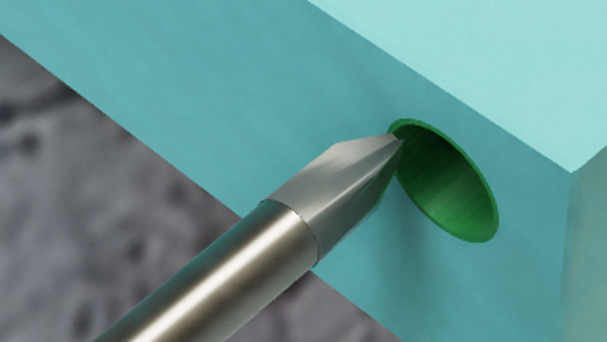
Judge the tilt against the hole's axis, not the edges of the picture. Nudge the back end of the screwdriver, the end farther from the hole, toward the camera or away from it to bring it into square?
Away from it
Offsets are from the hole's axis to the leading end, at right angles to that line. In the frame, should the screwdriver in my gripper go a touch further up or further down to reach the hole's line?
down
